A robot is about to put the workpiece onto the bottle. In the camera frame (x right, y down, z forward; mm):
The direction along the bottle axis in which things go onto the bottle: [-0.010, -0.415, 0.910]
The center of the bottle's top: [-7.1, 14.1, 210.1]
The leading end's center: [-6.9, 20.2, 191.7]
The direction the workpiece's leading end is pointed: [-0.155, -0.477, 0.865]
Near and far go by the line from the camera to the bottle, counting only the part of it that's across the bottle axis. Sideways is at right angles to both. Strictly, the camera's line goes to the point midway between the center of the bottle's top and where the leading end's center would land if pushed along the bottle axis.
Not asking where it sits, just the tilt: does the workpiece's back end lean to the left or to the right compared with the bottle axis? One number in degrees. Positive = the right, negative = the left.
8.5

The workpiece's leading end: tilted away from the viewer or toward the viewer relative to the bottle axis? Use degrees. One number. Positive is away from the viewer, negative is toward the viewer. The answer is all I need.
-3.9

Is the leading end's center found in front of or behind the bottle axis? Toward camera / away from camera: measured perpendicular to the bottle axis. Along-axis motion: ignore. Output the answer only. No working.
In front
